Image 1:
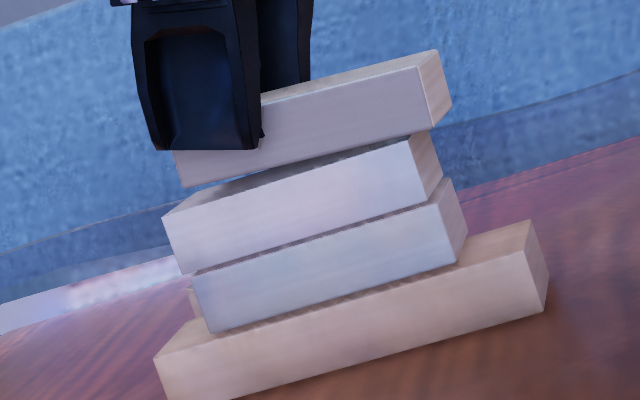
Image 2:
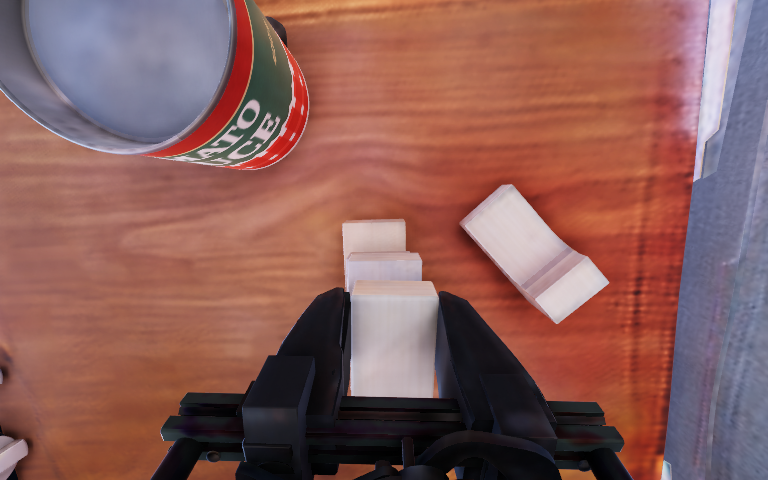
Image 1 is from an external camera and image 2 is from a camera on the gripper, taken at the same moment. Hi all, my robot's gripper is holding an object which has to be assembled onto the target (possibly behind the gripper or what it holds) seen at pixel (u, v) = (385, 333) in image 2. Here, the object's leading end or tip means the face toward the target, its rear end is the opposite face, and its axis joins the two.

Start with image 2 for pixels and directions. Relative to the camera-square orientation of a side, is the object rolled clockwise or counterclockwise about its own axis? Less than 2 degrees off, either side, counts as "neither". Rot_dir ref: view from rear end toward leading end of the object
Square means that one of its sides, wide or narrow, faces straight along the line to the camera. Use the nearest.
Clockwise

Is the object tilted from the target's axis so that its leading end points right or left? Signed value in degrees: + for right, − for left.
0

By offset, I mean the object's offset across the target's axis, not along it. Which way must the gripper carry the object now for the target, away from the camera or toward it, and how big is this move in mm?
Toward the camera, 6.6 mm.

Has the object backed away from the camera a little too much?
Yes

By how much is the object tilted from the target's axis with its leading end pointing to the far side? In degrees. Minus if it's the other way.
-4

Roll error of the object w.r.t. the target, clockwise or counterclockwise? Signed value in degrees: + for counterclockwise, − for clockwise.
-2

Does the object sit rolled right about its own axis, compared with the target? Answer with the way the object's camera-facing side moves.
Yes

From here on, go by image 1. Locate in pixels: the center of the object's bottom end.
(319, 148)

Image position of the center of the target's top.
(294, 166)

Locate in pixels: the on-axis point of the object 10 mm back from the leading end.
(308, 107)

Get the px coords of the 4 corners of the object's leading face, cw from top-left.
(181, 190), (218, 164), (454, 107), (434, 129)

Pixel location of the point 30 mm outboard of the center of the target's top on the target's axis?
(251, 45)

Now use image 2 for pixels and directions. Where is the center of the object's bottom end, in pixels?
(392, 351)

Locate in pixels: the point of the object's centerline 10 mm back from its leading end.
(392, 367)

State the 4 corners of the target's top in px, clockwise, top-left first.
(346, 260), (423, 259), (422, 401), (351, 401)

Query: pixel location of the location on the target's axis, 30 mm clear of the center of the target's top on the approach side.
(384, 379)

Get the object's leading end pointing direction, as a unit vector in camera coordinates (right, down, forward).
[0.01, -0.23, 0.97]

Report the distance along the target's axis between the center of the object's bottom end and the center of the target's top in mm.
2.1 mm

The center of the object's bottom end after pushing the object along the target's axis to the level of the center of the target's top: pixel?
(392, 348)

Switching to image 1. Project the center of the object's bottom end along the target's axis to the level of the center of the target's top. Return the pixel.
(322, 156)
